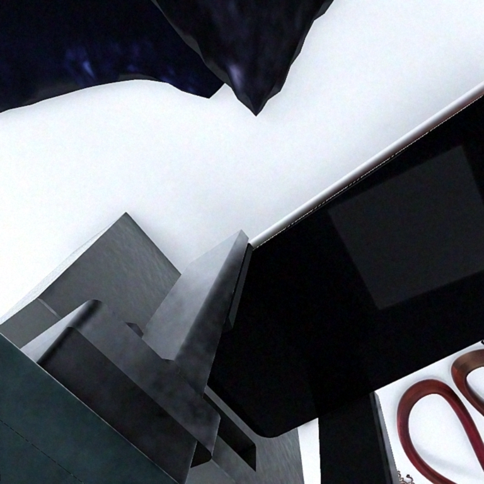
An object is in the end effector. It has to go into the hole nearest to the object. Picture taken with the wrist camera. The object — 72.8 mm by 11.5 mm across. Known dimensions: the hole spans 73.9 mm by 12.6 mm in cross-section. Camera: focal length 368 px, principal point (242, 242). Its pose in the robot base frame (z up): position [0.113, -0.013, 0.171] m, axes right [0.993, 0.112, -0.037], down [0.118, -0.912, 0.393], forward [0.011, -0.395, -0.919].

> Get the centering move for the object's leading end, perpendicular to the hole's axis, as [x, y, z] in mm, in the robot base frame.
[3.6, -3.9, 5.7]
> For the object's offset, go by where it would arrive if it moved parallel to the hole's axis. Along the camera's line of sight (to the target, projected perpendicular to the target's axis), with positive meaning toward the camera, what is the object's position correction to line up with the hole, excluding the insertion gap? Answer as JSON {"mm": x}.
{"mm": 2}
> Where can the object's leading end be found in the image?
(210, 376)
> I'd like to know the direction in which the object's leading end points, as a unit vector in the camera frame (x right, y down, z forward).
[-0.79, 0.54, 0.30]
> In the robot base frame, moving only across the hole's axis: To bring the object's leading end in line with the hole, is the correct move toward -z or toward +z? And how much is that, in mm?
6 mm +z
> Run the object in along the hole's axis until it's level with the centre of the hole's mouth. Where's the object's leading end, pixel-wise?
(196, 385)
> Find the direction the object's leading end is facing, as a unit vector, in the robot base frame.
[-0.71, -0.70, -0.03]
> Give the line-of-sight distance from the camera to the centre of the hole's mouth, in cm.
16.0 cm
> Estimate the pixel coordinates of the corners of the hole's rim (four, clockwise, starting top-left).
(144, 331), (256, 444), (256, 472), (134, 353)
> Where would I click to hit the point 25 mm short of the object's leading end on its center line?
(260, 348)
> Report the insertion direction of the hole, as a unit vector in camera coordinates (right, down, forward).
[-0.81, 0.53, 0.26]
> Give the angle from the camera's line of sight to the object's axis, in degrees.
58
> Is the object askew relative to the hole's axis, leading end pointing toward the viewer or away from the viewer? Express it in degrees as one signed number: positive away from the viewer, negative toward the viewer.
3
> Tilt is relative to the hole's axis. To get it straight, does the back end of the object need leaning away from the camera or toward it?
Away from the camera
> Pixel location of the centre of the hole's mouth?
(202, 404)
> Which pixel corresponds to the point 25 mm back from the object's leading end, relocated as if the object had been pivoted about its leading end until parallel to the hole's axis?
(261, 348)
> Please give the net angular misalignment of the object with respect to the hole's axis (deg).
3
